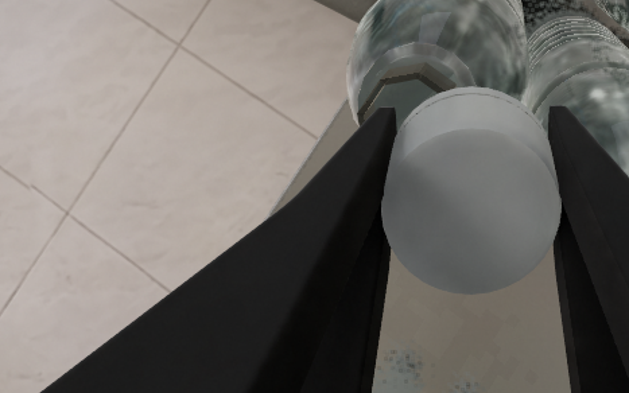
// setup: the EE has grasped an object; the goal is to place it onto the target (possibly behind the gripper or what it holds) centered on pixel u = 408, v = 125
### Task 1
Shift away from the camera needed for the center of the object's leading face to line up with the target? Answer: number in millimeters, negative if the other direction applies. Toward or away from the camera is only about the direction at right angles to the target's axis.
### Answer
7
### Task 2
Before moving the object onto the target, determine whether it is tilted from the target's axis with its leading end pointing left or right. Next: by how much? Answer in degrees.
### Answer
7.1 deg left
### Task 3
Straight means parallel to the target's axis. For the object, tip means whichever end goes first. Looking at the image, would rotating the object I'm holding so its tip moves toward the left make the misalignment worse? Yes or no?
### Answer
Yes
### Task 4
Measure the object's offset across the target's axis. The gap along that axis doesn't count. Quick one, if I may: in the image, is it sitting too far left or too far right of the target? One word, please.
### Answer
right
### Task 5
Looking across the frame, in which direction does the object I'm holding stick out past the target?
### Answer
To the right.
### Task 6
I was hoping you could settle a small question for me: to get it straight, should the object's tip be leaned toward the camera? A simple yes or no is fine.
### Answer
No
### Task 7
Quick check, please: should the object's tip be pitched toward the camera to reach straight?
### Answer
No
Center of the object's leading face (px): (471,162)
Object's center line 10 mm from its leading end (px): (471,197)
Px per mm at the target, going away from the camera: 4.6
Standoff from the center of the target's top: 27 mm
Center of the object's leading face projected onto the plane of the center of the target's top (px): (479,117)
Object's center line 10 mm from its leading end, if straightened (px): (467,186)
